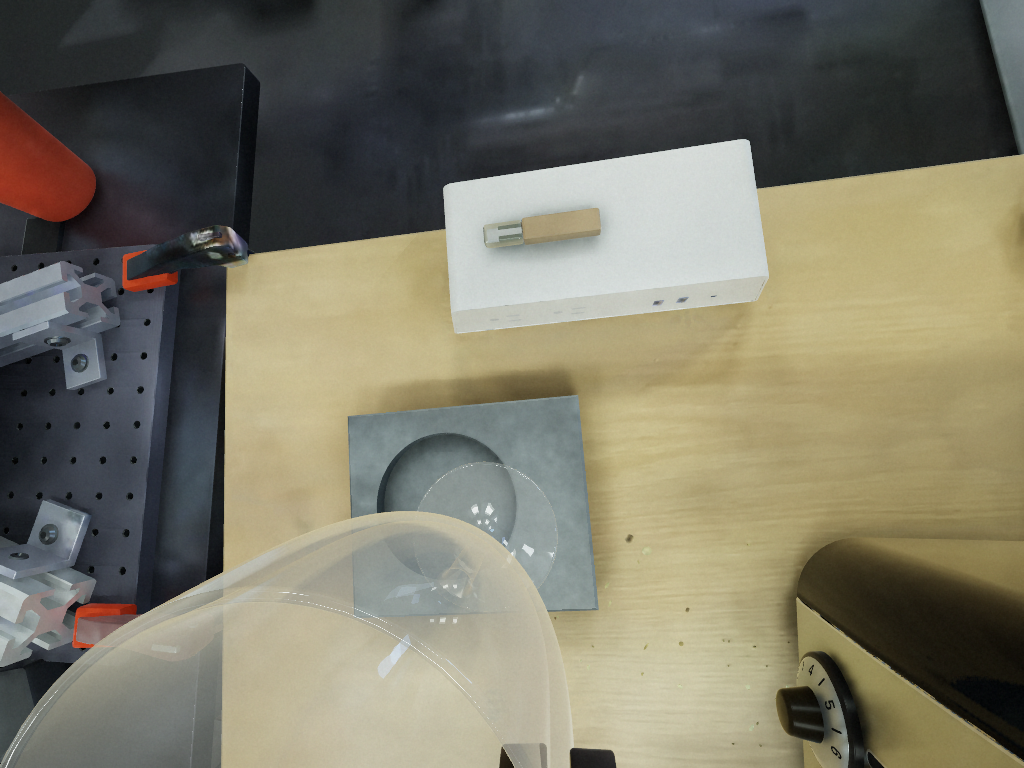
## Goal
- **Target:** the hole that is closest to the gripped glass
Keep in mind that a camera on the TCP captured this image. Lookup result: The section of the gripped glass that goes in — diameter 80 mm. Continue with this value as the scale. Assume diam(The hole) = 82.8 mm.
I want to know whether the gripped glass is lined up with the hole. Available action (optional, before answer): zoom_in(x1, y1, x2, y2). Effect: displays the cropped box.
zoom_in(180, 188, 760, 768)
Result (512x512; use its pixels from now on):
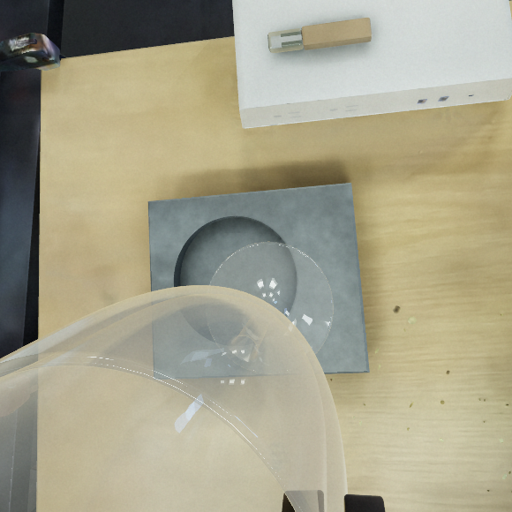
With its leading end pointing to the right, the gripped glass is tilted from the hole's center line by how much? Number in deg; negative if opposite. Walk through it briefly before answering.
Leading end at (268, 306)
50 mm back along its center line: (255, 328)
If it were straight, that would be at (249, 325)
The difference has a component of 5.8 px to the right
At about 1.93 px/mm, that's 5.8 / 1.93 = 3.0 mm
Its tail end leans asin(3.0 / 50) = 3° that way, so its leading end points to the left
Answer: -3
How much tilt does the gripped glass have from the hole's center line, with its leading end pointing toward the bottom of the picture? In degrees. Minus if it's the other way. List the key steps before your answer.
Leading end at (268, 306)
50 mm back along its center line: (255, 328)
If it were straight, that would be at (249, 325)
The difference has a component of 3.5 px toward the bottom of the picture
At about 2.05 px/mm, that's 3.5 / 2.05 = 1.7 mm
Its tail end leans asin(1.7 / 50) = 2° that way, so its leading end points toward the top of the picture
Answer: -2
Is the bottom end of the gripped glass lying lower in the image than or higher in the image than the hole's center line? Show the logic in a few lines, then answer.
Leading end at (268, 306), hole at (234, 279)
Gap along the axis ≈ 6.5 mm
Pushed straight in, it lands at (271, 304)
Its miss has a component of 23.6 px toward the bottom of the picture
Scale that way ≈ 1.59 px/mm
Offset = 23.6 / 1.59 = 14.8 mm
Answer: Lower
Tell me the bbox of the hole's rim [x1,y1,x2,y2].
[173, 216, 296, 346]
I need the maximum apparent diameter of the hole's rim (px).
130
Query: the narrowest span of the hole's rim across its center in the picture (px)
123
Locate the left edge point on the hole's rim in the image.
(173, 278)
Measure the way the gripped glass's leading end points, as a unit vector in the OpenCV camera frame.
[0.08, 0.09, 0.99]
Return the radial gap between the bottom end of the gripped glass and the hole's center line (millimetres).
28.7
